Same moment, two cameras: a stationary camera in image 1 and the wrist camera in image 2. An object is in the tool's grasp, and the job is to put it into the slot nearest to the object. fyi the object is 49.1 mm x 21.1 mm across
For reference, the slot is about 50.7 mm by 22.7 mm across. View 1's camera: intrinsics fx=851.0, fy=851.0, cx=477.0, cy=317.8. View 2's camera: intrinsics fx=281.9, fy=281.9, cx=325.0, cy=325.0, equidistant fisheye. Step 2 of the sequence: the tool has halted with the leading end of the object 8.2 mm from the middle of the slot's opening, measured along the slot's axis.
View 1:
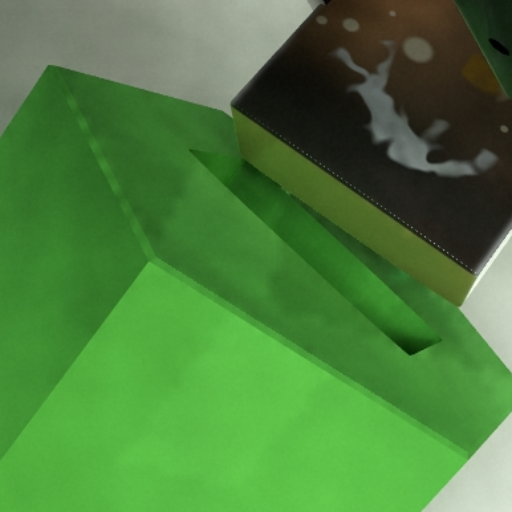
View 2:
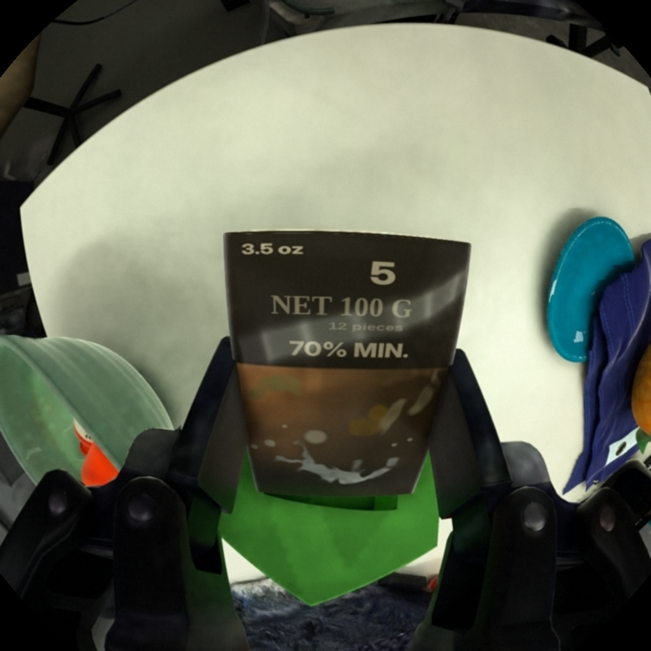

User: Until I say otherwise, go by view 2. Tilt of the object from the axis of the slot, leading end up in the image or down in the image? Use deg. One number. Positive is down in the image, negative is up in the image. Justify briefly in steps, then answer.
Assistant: Leading end at (335, 473)
50 mm back along its center line: (344, 333)
If it were straight, that would be at (380, 432)
The difference has a component of 114.0 px up in the image
At about 4.37 px/mm, that's 114.0 / 4.37 = 26.1 mm
Its back end leans asin(26.1 / 50) = 31° that way, so its leading end points down in the image
So: 31
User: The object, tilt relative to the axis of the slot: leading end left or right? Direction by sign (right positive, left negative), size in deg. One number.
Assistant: 5
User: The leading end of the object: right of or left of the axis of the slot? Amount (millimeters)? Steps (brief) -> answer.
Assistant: Leading end at (335, 473), slot at (331, 476)
Gap along the axis ≈ 8.2 mm
Pushed straight in, it lands at (331, 476)
Its miss has a component of 0.1 px left
Scale that way ≈ 2.78 px/mm
Offset = 0.1 / 2.78 = 0.0 mm
So: 0.0 mm
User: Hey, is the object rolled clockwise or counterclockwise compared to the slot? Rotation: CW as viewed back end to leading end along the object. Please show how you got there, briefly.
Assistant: Across its leading end, its midline runs from (261, 469) to (407, 471)
Matched to the slot, that would run from (263, 465) to (408, 476)
So it's rolled about 5° counterclockwise
So: Counterclockwise
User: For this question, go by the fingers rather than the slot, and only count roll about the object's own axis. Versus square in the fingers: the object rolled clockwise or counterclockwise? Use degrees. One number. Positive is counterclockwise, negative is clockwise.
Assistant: 1
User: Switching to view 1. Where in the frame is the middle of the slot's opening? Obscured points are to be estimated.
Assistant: (321, 249)
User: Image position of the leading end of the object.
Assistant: (350, 213)
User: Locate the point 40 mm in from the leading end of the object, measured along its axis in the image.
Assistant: (477, 55)
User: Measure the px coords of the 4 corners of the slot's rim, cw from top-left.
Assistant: (184, 147), (250, 159), (445, 339), (407, 357)
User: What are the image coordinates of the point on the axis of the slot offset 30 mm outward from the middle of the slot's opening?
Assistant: (430, 113)
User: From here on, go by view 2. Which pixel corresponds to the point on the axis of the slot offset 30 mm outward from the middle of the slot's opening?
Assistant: (348, 462)
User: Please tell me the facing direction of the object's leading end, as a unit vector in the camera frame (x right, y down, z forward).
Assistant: [-0.02, 0.94, 0.35]
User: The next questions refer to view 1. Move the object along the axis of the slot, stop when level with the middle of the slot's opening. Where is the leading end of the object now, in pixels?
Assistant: (321, 249)
